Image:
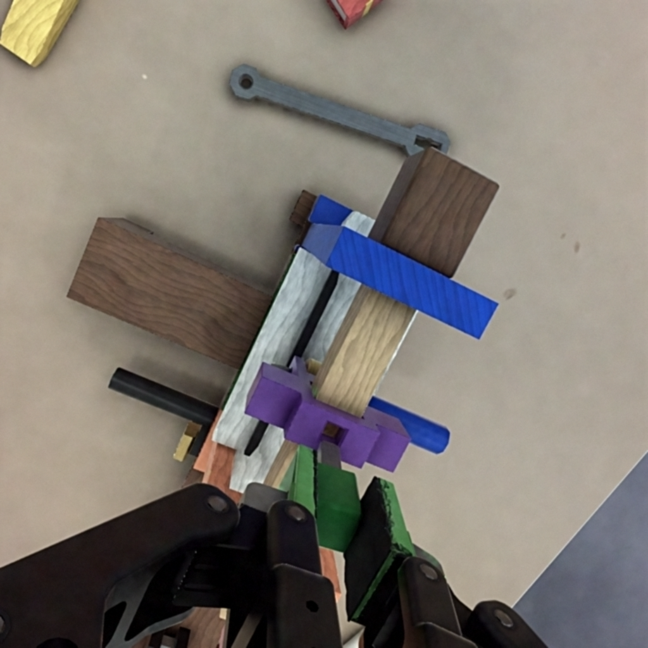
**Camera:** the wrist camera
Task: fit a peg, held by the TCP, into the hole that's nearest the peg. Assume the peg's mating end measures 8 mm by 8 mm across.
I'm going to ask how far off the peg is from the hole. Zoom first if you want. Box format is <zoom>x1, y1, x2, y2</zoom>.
<zoom>280, 400, 380, 500</zoom>
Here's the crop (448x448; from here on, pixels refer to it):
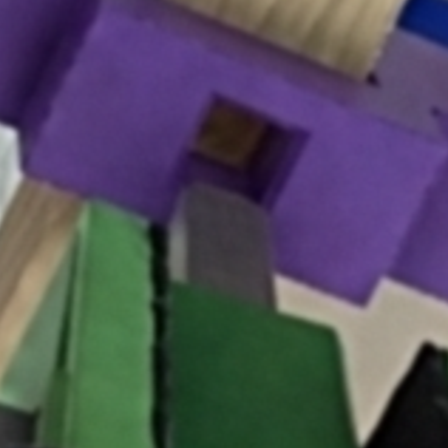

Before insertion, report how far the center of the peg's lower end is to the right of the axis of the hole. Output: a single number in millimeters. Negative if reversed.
-3.5

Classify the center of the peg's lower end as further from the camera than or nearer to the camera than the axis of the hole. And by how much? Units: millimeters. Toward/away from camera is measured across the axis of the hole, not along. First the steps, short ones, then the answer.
Leading end at x=210, y=212, hole at x=236, y=160
Gap along the axis ≈ 3.4 mm
Pushed straight in, it lands at x=206, y=195
Its miss has a component of 26.2 px further from the camera
Scale that way ≈ 10.0 px/mm
Offset = 26.2 / 10.0 = 2.6 mm
Final answer: 2.6 mm further

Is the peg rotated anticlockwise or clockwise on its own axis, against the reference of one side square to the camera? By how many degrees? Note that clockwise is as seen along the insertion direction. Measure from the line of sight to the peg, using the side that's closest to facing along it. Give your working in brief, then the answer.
Across its leading end, its midline runs from x=180, y=203 to x=241, y=221
Square to the camera, that would run from x=178, y=214 to x=243, y=210
So it's rolled about 21° clockwise
Final answer: 21 degrees clockwise

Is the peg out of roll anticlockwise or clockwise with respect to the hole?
Anticlockwise

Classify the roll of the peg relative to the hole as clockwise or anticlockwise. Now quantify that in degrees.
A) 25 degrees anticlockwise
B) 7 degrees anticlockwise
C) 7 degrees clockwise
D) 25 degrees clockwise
B

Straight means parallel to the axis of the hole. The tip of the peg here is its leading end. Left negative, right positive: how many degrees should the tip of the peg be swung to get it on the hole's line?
-5°

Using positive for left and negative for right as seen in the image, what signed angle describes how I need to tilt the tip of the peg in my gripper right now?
5°
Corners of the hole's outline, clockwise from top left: x=213, y=98, x=303, y=135, x=259, y=221, x=169, y=185
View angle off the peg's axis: 27 degrees
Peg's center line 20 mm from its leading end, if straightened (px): x=238, y=323
